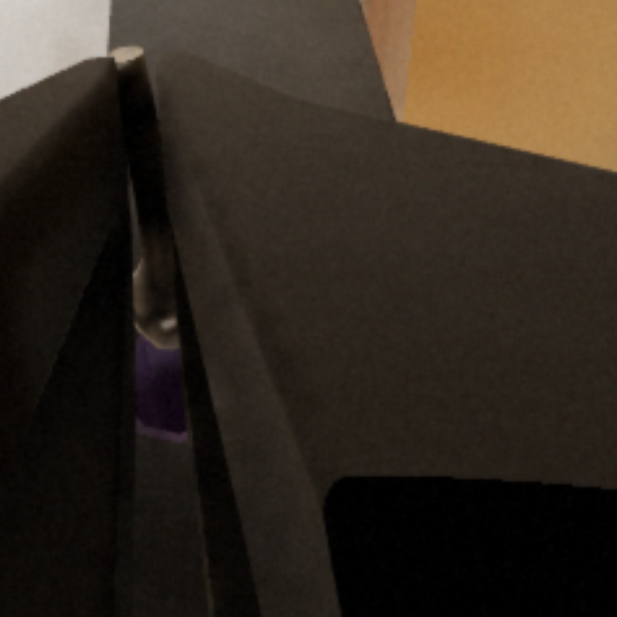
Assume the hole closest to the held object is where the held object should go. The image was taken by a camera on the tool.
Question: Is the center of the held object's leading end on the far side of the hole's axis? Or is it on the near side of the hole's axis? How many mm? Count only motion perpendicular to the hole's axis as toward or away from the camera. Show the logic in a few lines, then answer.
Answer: Leading end at (171, 335), hole at (178, 379)
Gap along the axis ≈ 8.5 mm
Pushed straight in, it lands at (183, 398)
Its miss has a component of 19.8 px to the near side
Scale that way ≈ 9.89 px/mm
Offset = 19.8 / 9.89 = 2.0 mm
Answer: 2.0 mm to the near side
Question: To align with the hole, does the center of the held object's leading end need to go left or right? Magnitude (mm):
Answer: 0.1 mm left
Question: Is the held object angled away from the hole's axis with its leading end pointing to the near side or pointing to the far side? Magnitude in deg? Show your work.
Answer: Leading end at (171, 335)
20 mm back along its center line: (133, 126)
If it were straight, that would be at (141, 162)
The difference has a component of 43.7 px to the far side
At about 8.55 px/mm, that's 43.7 / 8.55 = 5.1 mm
Its rear end leans asin(5.1 / 20) = 15° that way, so its leading end points to the near side
Answer: 15° to the near side
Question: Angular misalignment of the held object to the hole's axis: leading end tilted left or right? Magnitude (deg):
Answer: 0°
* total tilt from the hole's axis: 15°
